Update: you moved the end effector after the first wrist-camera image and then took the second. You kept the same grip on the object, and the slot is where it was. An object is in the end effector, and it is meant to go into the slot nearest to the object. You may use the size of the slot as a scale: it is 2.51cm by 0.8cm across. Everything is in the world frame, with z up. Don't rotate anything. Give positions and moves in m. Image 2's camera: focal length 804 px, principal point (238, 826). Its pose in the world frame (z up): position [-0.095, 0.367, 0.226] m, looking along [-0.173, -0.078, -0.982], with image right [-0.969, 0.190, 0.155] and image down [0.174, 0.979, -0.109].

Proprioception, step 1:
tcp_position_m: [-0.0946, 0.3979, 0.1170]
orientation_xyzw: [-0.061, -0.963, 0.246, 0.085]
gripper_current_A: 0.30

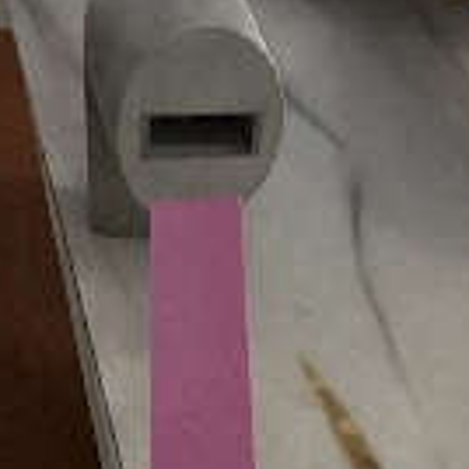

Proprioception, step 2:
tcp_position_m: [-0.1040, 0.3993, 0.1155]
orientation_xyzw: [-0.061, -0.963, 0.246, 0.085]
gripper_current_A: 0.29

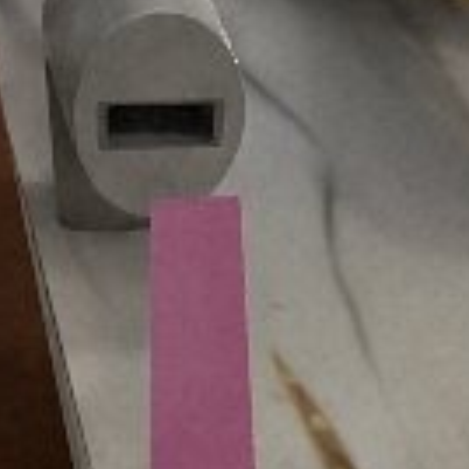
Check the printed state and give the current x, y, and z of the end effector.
[-0.1040, 0.3993, 0.1155]
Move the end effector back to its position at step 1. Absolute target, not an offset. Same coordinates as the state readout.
[-0.0946, 0.3979, 0.1170]
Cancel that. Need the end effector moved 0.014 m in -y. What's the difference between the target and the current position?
[0.0000, -0.0140, 0.0000]
